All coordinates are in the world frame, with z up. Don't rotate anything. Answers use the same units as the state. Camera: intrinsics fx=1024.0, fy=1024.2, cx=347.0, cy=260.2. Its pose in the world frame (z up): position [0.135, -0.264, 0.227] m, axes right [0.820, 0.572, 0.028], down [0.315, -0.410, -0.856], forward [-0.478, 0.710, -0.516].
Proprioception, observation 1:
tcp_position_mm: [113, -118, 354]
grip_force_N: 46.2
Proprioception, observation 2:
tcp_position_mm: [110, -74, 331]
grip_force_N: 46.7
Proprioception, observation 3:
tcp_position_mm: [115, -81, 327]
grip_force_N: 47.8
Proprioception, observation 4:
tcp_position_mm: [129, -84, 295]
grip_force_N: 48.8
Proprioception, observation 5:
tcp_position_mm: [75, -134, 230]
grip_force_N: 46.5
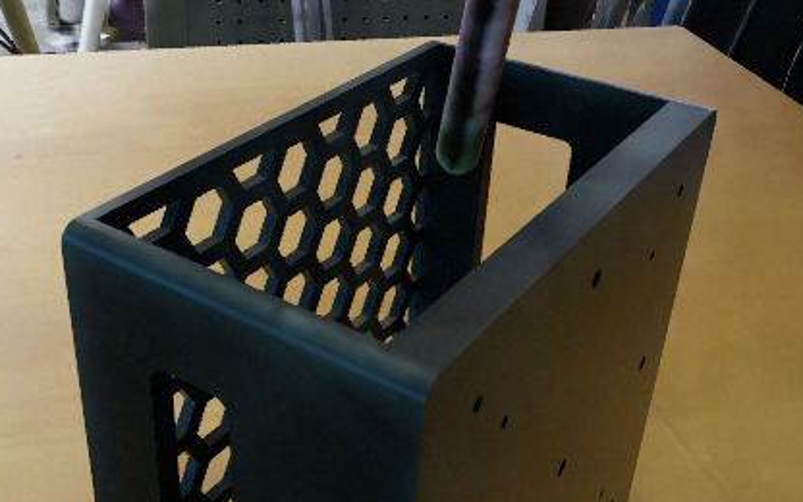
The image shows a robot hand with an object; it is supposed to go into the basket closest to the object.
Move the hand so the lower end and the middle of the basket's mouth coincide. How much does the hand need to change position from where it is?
[-10, 3, -2]
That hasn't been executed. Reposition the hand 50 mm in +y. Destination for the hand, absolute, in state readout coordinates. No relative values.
[75, -84, 230]
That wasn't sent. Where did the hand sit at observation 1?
[113, -118, 354]
